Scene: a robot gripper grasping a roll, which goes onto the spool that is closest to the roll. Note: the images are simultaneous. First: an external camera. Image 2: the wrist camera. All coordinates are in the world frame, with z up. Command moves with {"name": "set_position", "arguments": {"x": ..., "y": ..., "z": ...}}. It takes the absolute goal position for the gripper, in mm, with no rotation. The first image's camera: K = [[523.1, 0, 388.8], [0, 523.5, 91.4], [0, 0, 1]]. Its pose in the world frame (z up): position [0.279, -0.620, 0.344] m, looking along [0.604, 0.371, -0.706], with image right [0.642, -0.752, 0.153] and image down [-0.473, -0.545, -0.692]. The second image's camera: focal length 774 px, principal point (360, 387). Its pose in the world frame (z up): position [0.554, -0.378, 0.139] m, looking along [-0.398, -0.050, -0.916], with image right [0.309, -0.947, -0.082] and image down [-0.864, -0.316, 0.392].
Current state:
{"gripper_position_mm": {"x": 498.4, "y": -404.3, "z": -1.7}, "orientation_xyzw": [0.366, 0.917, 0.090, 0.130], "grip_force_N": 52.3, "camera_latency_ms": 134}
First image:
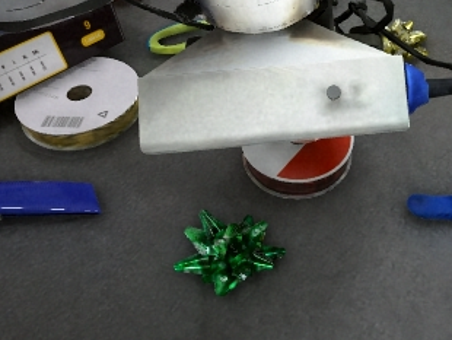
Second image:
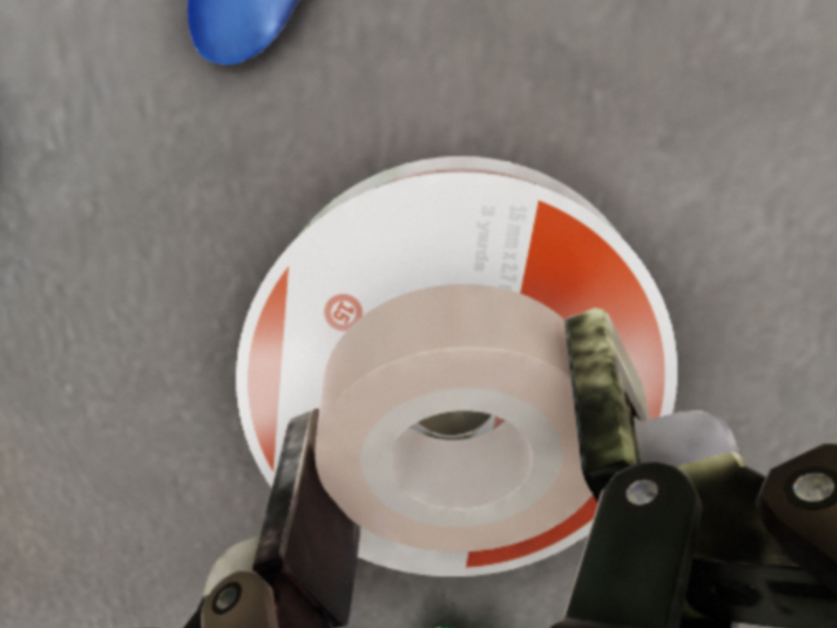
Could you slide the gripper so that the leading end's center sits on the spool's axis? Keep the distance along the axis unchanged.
{"name": "set_position", "arguments": {"x": 490.0, "y": -407.1, "z": -1.7}}
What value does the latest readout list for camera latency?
134 ms
